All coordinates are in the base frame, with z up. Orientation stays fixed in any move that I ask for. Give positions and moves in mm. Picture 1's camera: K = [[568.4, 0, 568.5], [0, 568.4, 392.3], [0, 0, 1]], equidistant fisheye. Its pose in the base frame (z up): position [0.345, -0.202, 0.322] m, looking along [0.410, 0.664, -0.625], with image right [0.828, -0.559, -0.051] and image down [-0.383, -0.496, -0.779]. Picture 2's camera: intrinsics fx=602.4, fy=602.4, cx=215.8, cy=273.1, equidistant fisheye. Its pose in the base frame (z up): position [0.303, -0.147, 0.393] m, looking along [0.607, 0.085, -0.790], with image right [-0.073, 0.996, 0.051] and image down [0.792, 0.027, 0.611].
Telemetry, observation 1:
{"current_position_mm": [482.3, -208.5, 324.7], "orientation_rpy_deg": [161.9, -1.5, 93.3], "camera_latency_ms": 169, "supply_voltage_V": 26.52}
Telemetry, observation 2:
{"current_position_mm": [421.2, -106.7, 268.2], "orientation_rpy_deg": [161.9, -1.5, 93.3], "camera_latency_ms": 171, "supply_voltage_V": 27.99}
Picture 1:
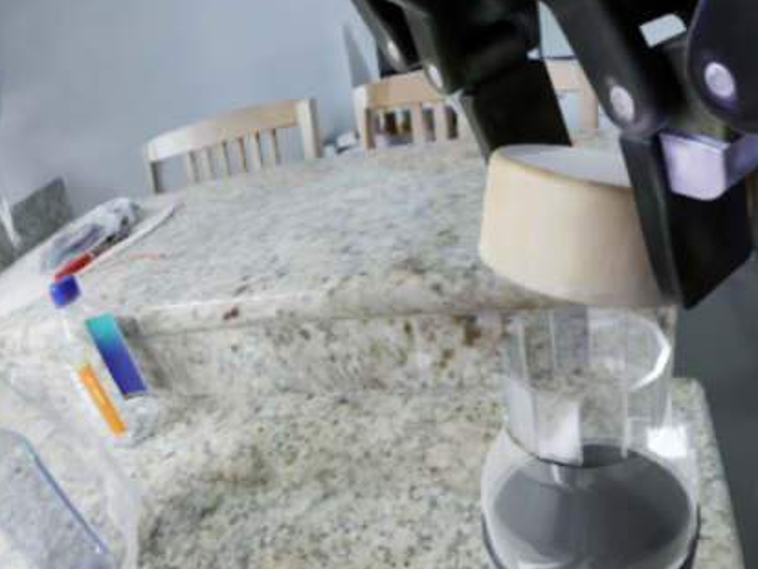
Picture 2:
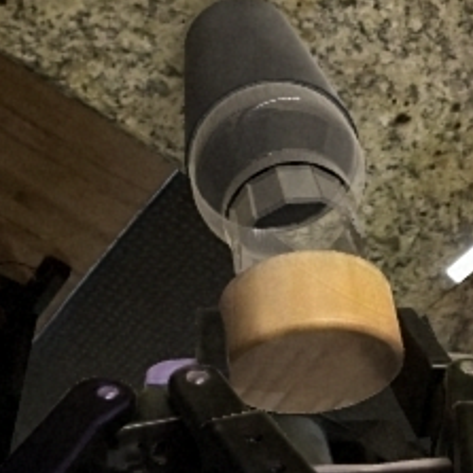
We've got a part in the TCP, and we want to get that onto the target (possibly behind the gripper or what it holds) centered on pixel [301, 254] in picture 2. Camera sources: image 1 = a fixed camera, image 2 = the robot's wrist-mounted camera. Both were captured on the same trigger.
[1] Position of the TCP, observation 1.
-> [482.3, -208.5, 324.7]
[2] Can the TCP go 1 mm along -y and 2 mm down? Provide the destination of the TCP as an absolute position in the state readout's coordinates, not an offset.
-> [421.2, -107.7, 266.2]
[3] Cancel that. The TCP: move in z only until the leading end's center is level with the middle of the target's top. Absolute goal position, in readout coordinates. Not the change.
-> [421.2, -106.7, 244.4]
